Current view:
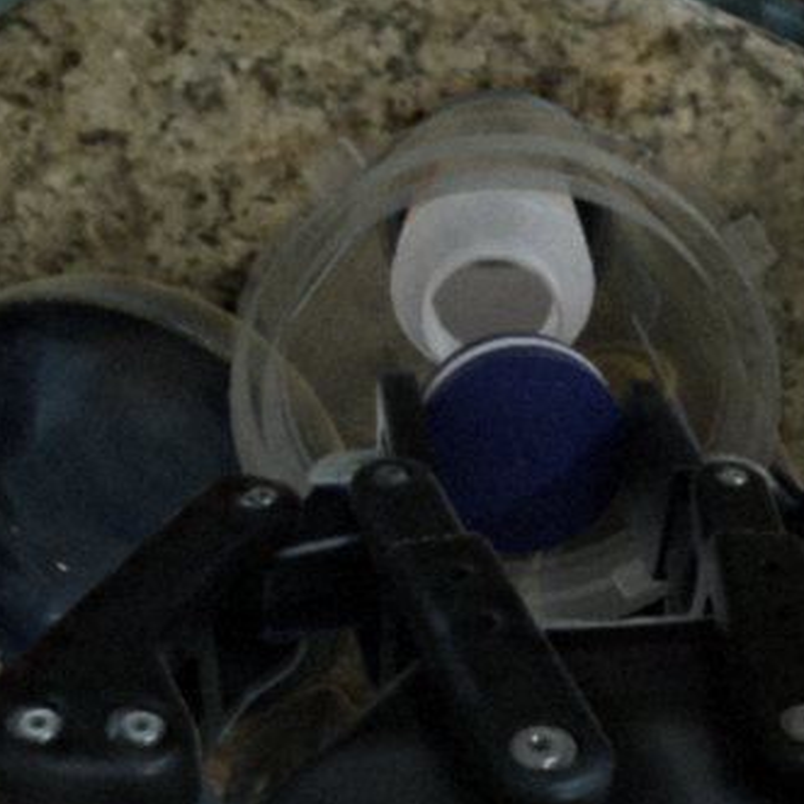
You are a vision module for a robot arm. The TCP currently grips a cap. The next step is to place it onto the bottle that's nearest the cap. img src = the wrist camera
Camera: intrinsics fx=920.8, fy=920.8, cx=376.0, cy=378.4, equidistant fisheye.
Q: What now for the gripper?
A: Swing the cap's tail end 8 degrees left and 10 degrees farther from the camera, pivoting on its leading end. Shift the cap 3.8 mm left and 8.0 mm closer to the camera. Then guide it straight on.
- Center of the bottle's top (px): [492, 321]
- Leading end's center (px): [513, 432]
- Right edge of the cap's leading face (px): [614, 425]
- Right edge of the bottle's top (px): [563, 319]
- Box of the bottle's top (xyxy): [422, 253, 563, 384]
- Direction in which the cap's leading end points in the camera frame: [-0.01, -0.29, 0.96]
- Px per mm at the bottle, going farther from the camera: 4.1
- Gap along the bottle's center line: 36.1 mm
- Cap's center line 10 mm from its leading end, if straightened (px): [514, 459]
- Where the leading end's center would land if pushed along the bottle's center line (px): [510, 352]
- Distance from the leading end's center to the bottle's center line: 8.8 mm
